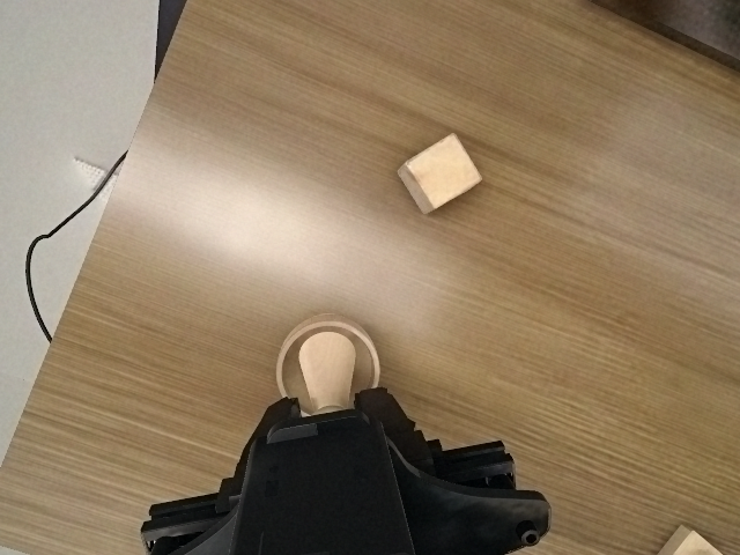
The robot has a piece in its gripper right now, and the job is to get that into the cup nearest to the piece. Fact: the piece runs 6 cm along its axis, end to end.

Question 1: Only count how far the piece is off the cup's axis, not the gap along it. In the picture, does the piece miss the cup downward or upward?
It misses upward in the picture.
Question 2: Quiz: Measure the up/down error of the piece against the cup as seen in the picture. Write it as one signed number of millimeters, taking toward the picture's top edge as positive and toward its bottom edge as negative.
+8.8 mm
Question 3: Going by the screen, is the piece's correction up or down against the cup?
The correction is down on the screen.
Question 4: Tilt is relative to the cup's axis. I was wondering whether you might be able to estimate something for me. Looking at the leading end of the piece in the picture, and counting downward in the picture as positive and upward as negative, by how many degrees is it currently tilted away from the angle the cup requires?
-23°
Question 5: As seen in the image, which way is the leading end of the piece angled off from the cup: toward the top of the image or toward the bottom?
top
